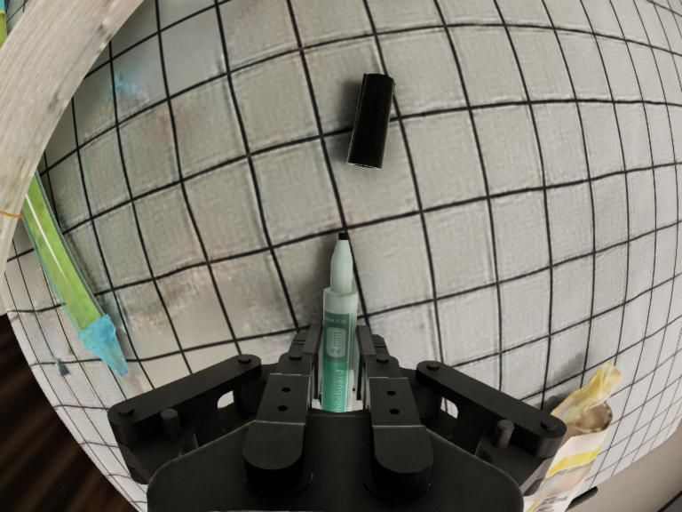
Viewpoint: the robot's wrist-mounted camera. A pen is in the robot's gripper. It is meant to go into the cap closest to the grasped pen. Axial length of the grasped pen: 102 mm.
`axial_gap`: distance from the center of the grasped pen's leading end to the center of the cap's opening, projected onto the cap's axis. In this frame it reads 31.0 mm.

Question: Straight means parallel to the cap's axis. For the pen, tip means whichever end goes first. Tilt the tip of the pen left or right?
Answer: Right

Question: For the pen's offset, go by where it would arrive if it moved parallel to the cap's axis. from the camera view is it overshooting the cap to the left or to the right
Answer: to the left

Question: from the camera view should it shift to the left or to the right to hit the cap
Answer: to the right

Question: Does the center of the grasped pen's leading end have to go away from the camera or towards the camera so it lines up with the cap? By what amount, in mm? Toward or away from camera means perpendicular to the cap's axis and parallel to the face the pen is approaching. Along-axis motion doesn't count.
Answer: Can't tell exactly from this view: somewhere between 27 mm towards and 2 mm away. A closer look or another angle would help.
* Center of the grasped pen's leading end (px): (343, 232)
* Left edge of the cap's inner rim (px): (352, 164)
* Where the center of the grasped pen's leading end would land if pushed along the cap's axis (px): (355, 165)
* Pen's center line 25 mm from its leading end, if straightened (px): (334, 284)
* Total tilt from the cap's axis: 9 degrees
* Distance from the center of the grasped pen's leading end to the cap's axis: 5 mm
